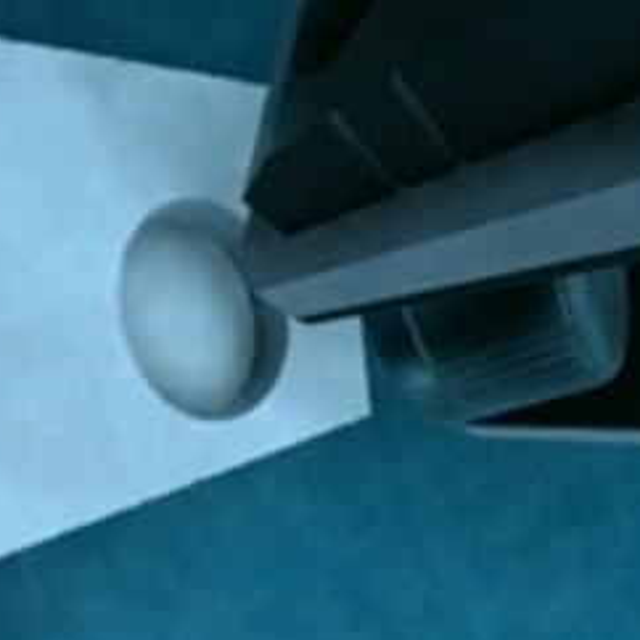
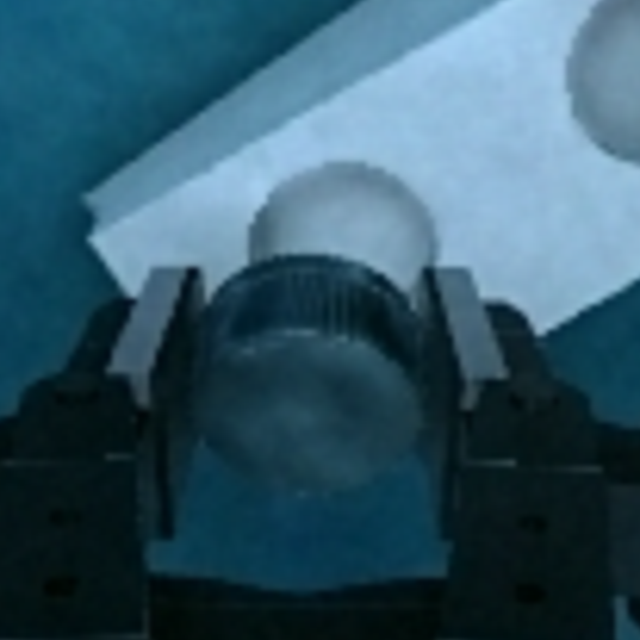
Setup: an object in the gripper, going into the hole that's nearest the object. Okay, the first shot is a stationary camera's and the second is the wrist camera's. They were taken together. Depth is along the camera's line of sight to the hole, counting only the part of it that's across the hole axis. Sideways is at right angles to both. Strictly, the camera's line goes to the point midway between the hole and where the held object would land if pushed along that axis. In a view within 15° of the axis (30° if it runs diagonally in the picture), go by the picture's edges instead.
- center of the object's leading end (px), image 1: (425, 287)
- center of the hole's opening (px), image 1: (214, 316)
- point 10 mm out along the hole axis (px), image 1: (255, 304)
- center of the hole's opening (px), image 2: (343, 253)
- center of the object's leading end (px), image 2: (309, 342)
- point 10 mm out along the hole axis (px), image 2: (345, 276)
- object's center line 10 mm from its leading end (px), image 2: (308, 390)
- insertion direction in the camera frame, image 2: [0.00, -0.26, 0.96]
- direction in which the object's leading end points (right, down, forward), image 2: [0.02, -0.49, 0.87]
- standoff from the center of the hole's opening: 33.3 mm
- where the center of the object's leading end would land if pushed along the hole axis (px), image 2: (310, 255)
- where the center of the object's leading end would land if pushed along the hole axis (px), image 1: (241, 329)
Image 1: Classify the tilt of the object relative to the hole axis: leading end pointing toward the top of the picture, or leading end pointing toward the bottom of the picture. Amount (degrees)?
down, 11°
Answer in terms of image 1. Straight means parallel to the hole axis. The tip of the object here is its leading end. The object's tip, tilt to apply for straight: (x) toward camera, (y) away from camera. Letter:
y
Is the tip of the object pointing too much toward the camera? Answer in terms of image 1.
Yes
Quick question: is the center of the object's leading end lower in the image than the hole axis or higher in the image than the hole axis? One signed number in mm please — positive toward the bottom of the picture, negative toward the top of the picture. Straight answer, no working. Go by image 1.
2.9
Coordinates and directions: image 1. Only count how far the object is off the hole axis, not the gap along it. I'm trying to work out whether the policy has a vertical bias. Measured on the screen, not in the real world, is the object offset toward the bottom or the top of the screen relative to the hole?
Bottom
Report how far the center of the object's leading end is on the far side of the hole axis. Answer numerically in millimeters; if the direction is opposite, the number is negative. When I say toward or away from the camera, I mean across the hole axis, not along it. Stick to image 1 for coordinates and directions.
4.8
